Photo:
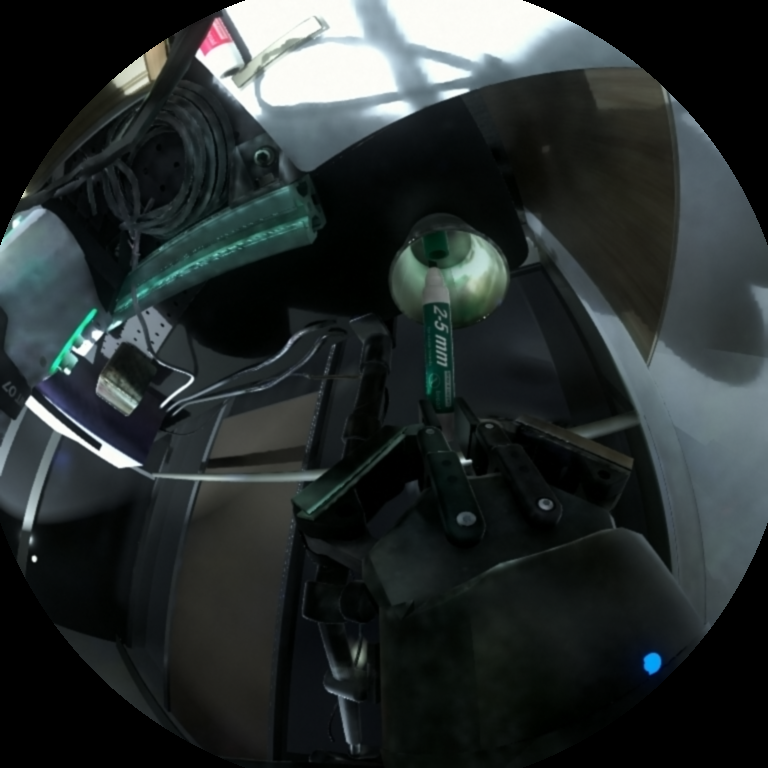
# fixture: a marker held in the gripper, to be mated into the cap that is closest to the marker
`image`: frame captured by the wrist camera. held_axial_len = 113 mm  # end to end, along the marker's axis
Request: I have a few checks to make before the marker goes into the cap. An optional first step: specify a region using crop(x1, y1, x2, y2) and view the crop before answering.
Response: crop(380, 220, 480, 320)
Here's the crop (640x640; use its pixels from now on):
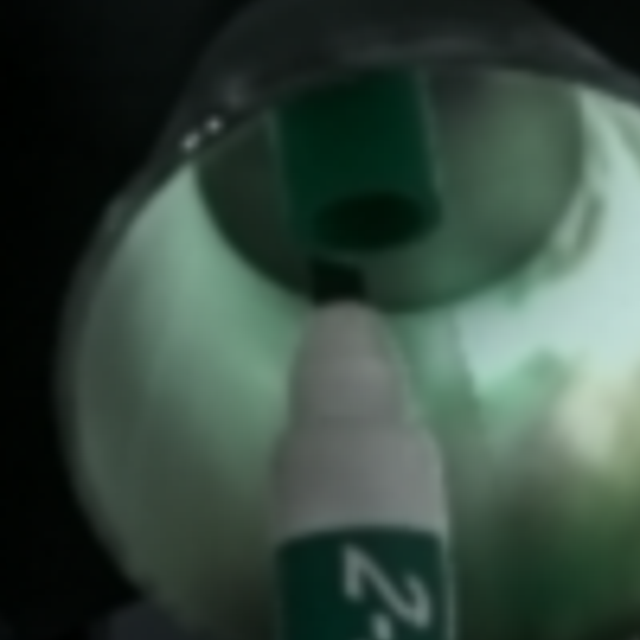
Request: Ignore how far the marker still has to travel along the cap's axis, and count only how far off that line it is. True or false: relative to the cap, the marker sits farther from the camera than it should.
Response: False
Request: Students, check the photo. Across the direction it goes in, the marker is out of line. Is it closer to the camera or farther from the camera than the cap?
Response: Closer
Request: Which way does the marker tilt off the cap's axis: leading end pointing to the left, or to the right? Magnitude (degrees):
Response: 4° right
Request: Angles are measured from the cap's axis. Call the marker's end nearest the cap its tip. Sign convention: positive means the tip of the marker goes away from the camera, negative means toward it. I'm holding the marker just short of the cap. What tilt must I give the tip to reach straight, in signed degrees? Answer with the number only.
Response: 5
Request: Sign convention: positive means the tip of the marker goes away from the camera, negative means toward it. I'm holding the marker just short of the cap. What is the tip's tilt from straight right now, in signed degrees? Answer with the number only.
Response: -5
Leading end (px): x=330, y=257
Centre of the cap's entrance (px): x=367, y=222
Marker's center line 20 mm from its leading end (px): x=345, y=443
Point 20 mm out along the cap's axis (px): x=397, y=394
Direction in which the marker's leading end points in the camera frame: [-0.04, -1.00, -0.03]
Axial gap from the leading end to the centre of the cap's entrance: 5.6 mm
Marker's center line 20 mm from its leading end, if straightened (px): x=359, y=435
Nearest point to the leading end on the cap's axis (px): x=375, y=268
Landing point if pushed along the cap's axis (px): x=322, y=210
